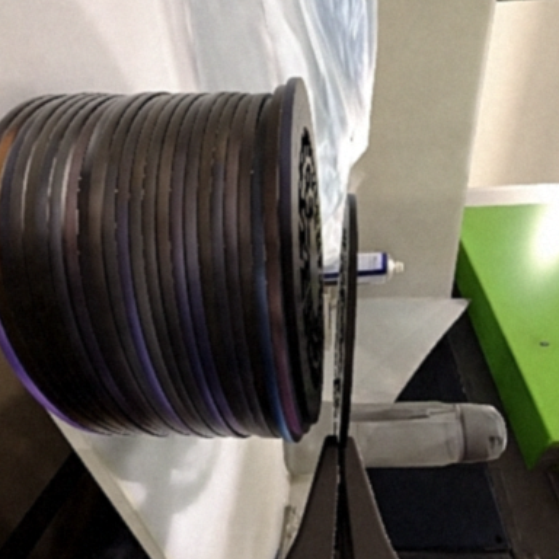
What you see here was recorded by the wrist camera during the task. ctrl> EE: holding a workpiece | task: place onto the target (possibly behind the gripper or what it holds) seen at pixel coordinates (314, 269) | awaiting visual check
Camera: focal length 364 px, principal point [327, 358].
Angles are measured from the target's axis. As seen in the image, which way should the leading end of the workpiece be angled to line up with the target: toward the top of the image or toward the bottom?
bottom

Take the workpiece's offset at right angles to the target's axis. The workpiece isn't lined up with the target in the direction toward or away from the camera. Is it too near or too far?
Too far

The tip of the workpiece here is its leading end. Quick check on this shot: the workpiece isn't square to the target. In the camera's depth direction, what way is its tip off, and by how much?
Toward the camera, 2.8°

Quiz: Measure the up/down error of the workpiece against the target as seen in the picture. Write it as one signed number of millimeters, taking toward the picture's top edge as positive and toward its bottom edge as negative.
-23.8 mm

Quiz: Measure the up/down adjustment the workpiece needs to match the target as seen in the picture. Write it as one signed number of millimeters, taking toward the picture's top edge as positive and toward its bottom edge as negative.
+23.8 mm
